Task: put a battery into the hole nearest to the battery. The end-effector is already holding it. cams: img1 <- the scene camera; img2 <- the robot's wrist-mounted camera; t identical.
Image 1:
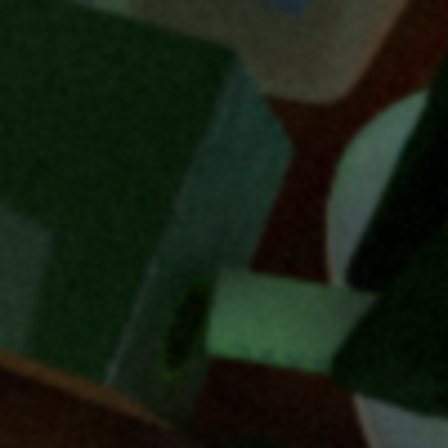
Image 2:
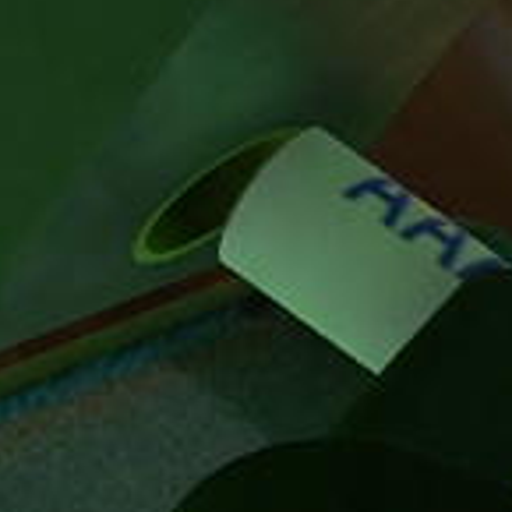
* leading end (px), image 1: (211, 309)
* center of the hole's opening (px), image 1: (186, 328)
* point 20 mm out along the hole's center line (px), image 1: (340, 383)
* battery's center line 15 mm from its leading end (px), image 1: (335, 330)
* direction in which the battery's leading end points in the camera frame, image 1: [-0.98, -0.17, 0.06]
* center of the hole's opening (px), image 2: (221, 195)
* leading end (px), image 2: (265, 190)
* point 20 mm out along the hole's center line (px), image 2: (410, 444)
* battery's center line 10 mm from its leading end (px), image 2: (392, 282)
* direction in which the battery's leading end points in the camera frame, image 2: [-0.81, -0.58, 0.11]
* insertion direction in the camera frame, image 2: [-0.61, -0.78, 0.15]
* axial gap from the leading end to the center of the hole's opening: 2.0 mm
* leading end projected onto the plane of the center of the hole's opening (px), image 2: (246, 165)
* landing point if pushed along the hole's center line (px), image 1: (196, 304)
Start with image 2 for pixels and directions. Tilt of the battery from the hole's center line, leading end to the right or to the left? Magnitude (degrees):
left, 16°
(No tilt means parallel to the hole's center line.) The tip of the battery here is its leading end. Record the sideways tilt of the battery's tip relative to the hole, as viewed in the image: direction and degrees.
Left, 16°
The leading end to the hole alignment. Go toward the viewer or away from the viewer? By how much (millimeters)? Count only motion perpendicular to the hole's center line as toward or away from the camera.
away, 2.1 mm
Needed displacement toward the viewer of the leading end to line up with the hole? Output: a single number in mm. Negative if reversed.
-2.1
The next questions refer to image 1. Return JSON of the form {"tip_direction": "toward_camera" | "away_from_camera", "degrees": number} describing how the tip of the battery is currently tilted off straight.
{"tip_direction": "toward_camera", "degrees": 13}
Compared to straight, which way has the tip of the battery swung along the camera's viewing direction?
Toward the camera
